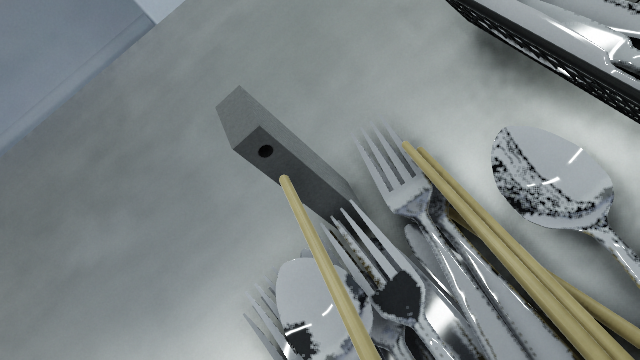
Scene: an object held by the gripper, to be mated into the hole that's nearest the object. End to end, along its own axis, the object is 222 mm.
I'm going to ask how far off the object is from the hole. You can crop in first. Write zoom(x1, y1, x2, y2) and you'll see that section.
zoom(230, 130, 340, 240)
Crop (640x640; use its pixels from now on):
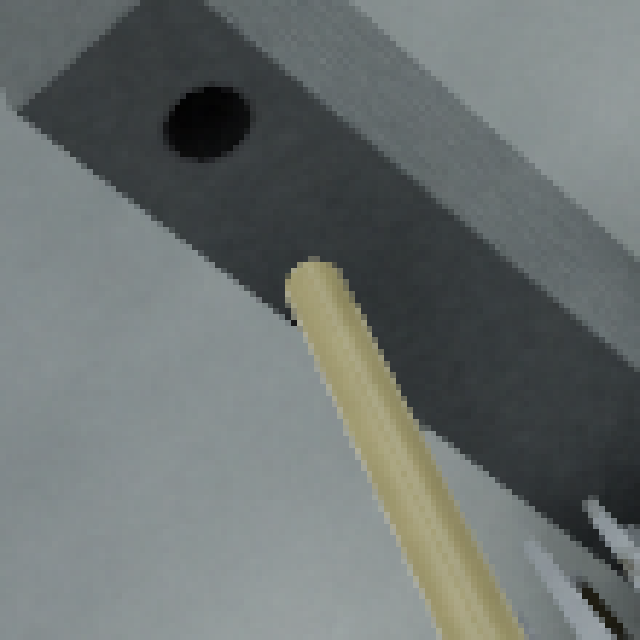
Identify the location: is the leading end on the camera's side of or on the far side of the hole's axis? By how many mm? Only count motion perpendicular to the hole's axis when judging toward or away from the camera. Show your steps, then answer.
Leading end at (307, 273), hole at (208, 123)
Gap along the axis ≈ 12.2 mm
Pushed straight in, it lands at (257, 169)
Its miss has a component of 62.4 px away from the camera
Scale that way ≈ 11.1 px/mm
Offset = 62.4 / 11.1 = 5.6 mm
=> Far side, 5.6 mm
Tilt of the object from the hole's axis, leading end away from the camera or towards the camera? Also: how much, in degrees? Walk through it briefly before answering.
If it were straight, the object would be seen about 42° from end-on
It's seen about 48° from end-on
Its tail end leans 48 - 42 = 6° away from the camera, so its leading end points towards the camera
=> Towards, 6°
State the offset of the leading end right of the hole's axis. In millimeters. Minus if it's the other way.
1.7
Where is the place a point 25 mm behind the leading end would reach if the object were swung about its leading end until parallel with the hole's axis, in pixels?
(425, 516)
